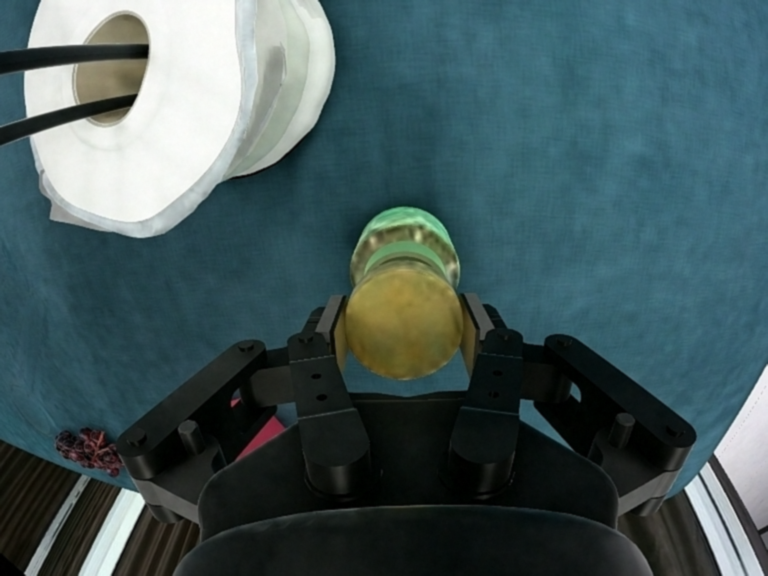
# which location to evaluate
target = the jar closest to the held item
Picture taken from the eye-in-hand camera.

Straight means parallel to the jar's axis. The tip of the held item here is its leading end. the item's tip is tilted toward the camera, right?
no

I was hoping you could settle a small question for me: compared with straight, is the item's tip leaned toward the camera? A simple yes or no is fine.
No

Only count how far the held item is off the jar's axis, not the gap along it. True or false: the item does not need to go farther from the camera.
False
